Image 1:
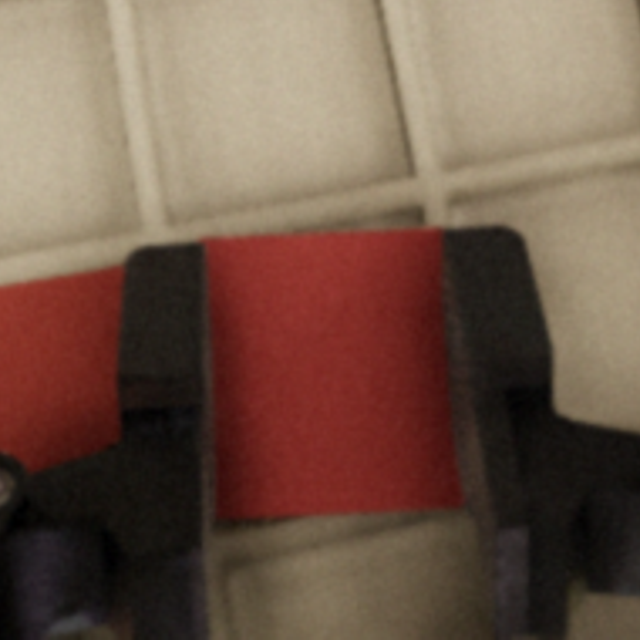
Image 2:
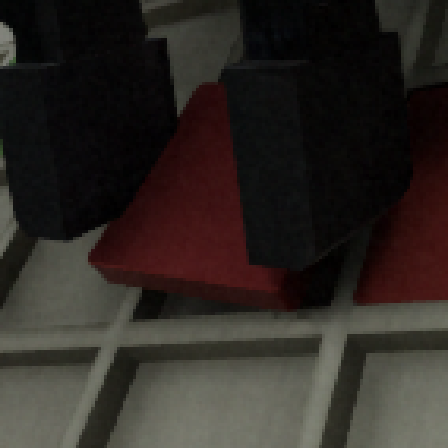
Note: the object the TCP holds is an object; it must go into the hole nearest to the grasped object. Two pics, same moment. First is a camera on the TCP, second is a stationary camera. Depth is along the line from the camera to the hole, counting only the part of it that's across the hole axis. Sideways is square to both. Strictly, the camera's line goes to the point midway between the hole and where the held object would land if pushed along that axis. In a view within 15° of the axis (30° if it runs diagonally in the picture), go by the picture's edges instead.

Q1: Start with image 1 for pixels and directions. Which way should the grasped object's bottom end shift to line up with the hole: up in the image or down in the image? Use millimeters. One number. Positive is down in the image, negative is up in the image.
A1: 0

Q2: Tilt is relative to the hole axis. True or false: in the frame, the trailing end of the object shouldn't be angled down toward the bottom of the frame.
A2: True

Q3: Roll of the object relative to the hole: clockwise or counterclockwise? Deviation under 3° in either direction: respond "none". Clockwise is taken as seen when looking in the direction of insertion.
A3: clockwise

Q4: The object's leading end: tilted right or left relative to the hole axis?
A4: right

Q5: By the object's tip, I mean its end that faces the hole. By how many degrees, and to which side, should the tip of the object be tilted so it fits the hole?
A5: 6° to the left

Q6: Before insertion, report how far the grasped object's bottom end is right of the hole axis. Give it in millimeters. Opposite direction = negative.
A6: 0
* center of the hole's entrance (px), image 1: (324, 365)
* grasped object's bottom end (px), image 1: (328, 366)
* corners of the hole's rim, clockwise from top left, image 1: (171, 254), (423, 203), (479, 478), (217, 539)
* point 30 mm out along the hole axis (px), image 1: (375, 390)
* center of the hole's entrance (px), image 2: (262, 204)
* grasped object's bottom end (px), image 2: (249, 192)
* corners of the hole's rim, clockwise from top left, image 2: (210, 127), (389, 92), (331, 307), (128, 322)
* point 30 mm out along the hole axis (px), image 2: (80, 23)
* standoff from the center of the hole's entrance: 2 mm
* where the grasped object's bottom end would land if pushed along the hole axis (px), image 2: (261, 204)
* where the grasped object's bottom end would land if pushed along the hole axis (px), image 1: (324, 364)
